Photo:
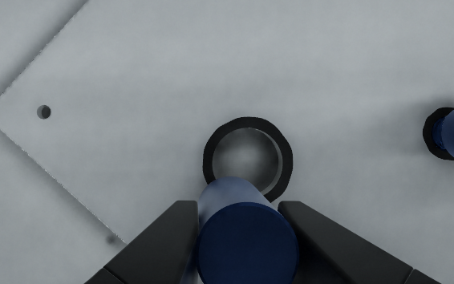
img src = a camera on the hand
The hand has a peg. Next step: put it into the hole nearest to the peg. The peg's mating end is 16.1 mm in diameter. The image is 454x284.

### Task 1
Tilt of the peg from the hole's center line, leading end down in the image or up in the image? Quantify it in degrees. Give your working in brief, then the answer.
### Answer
Leading end at (230, 209)
30 mm back along its center line: (238, 231)
If it were straight, that would be at (240, 232)
The difference has a component of 1.1 px up in the image
At about 5.43 px/mm, that's 1.1 / 5.43 = 0.2 mm
Its rear end leans asin(0.2 / 30) = 0° that way
=> 0 deg
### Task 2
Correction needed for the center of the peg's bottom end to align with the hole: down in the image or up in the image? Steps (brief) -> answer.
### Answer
Leading end at (230, 209), hole at (247, 163)
Gap along the axis ≈ 0.2 mm
Pushed straight in, it lands at (230, 209)
Its miss has a component of 46.2 px down in the image
Scale that way ≈ 4.21 px/mm
Offset = 46.2 / 4.21 = 11.0 mm
=> up
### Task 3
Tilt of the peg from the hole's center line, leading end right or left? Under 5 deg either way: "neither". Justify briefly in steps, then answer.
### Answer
Leading end at (230, 209)
30 mm back along its center line: (238, 231)
If it were straight, that would be at (240, 232)
The difference has a component of 1.8 px left
At about 5.35 px/mm, that's 1.8 / 5.35 = 0.3 mm
Its rear end leans asin(0.3 / 30) = 1° that way, so its leading end points right
=> neither
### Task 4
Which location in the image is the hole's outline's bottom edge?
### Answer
(247, 199)
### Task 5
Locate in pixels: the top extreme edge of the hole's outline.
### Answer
(247, 127)
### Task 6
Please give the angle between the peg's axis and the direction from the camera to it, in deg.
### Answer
8 deg
